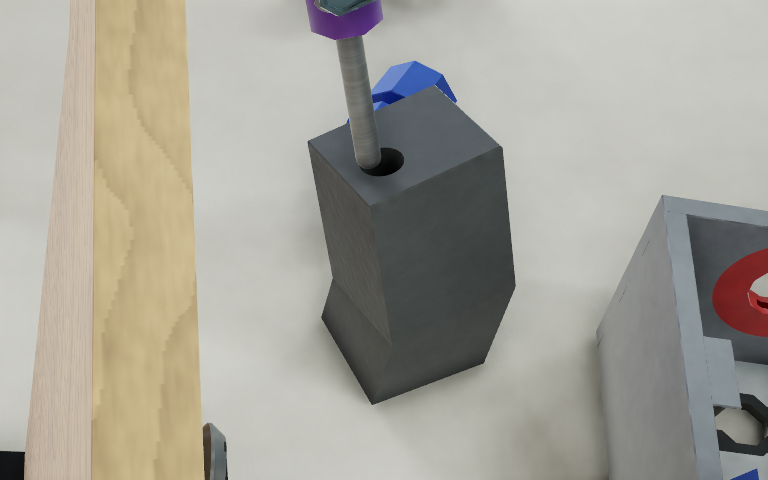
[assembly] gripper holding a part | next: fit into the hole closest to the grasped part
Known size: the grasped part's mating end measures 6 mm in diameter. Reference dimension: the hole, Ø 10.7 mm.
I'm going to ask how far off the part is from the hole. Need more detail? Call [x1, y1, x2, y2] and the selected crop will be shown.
[320, 80, 480, 240]
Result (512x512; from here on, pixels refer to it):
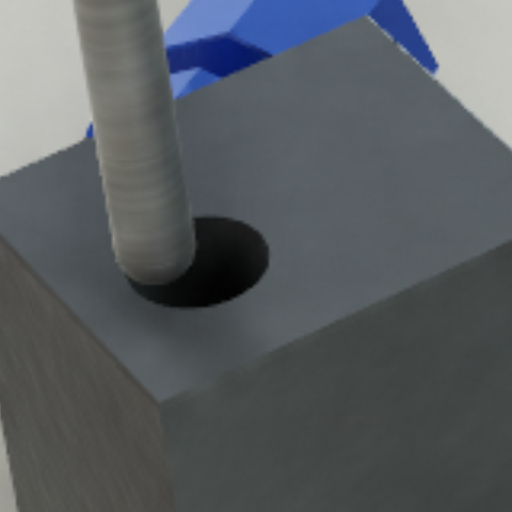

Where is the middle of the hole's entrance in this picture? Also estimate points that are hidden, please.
[197, 261]

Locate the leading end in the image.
[160, 275]

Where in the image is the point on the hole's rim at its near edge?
[204, 307]

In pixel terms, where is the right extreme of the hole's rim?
[269, 250]

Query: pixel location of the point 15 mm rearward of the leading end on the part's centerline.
[133, 113]

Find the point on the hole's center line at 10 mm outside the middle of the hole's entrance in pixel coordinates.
[181, 155]

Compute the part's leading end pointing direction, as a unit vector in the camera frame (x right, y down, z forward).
[0.12, 0.75, 0.65]

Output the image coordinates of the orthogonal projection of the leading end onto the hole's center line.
[195, 251]

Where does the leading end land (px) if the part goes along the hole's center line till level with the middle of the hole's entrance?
[161, 286]

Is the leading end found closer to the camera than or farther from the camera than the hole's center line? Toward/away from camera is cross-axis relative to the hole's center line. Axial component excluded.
Closer

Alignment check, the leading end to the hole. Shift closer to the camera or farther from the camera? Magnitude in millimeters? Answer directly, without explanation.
2 mm farther

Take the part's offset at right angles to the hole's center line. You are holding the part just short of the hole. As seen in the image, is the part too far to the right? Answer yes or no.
No

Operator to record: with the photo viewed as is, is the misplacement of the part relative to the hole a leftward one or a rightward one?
Leftward

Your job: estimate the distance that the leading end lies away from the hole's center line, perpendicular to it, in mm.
4
